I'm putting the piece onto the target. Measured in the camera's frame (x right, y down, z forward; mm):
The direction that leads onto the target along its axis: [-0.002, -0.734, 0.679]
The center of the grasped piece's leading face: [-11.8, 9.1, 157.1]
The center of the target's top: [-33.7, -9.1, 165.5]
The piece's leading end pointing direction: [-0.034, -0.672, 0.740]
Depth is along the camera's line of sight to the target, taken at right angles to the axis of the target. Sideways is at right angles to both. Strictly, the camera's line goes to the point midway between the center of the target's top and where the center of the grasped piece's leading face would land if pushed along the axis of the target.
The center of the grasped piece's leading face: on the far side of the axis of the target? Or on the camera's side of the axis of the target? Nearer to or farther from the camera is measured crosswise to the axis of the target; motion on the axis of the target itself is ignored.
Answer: far side
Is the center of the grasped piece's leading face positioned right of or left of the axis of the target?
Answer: right
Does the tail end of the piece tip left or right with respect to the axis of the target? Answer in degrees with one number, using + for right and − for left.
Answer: +0.9
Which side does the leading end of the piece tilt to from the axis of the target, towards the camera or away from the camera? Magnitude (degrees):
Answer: 5.2° away
